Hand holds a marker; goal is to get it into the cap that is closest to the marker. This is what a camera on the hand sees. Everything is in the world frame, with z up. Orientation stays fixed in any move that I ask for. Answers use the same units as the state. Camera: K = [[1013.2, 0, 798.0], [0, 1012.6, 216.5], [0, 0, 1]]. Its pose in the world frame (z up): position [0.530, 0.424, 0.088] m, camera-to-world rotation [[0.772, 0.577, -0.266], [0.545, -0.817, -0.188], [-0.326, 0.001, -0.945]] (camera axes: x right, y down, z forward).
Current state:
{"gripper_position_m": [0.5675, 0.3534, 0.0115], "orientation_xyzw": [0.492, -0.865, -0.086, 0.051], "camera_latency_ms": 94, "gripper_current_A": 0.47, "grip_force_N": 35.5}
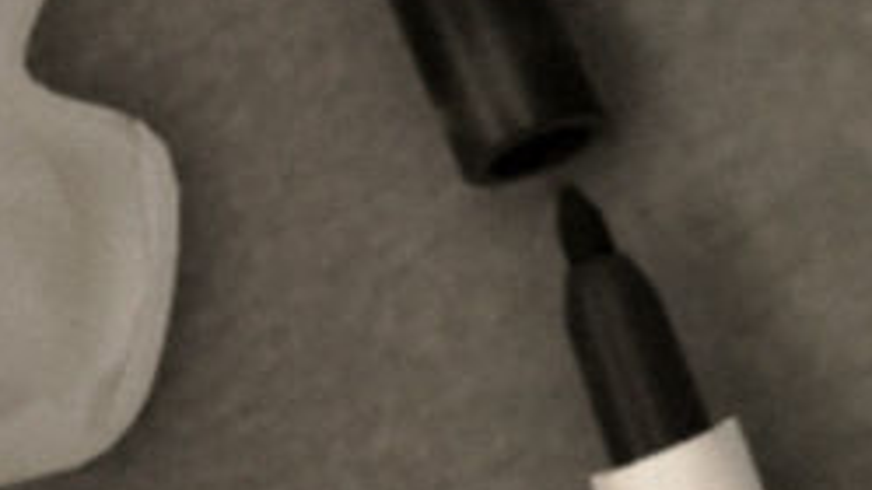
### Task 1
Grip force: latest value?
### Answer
35.5 N

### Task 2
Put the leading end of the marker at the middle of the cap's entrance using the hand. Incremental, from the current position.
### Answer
[-0.0079, -0.0012, -0.0071]
